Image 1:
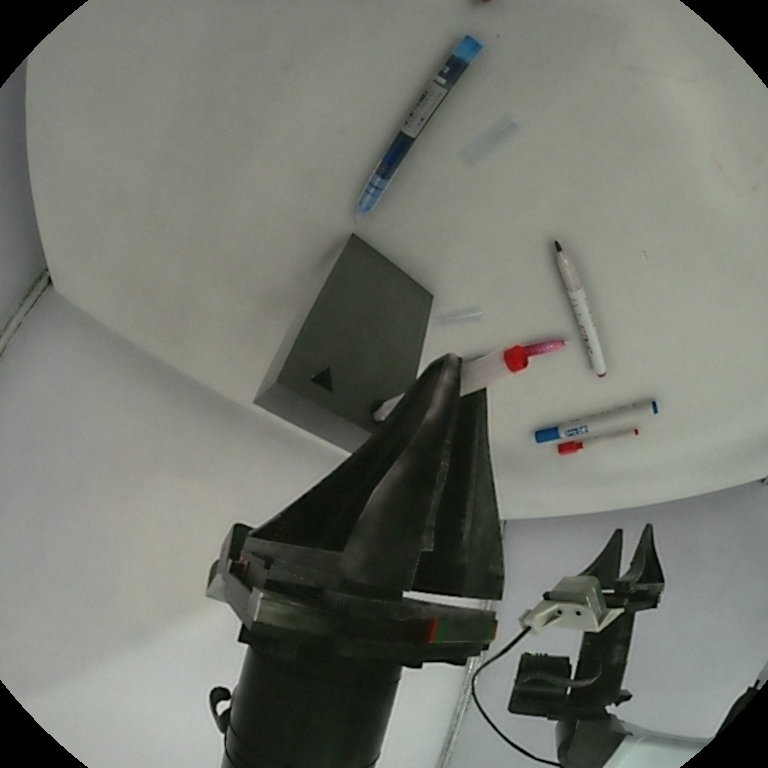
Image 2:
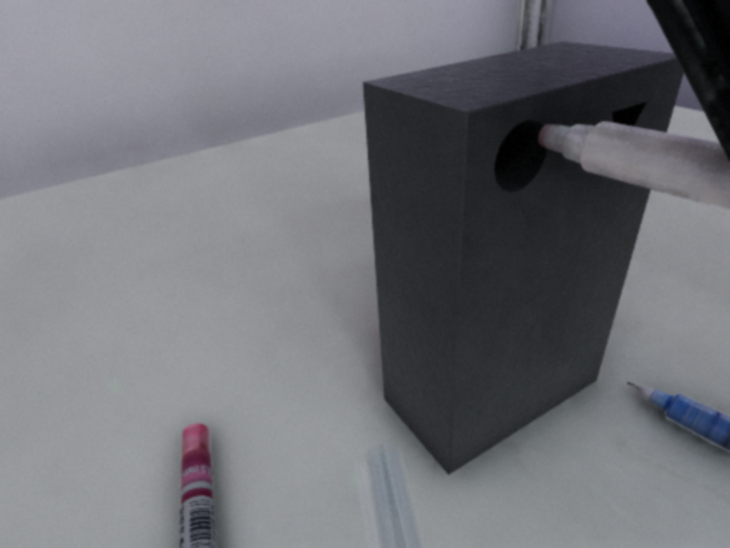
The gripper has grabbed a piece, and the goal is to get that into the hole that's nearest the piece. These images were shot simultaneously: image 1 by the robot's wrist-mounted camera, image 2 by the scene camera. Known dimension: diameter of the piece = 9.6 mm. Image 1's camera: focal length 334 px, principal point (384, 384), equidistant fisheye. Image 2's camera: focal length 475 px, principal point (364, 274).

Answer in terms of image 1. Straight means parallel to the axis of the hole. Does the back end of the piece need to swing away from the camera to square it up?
Yes
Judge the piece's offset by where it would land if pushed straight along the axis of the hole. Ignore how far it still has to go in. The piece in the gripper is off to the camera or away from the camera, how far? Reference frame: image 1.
To the camera, 5.9 mm.
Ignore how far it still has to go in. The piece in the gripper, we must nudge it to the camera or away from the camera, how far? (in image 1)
Away from the camera, 5.9 mm.
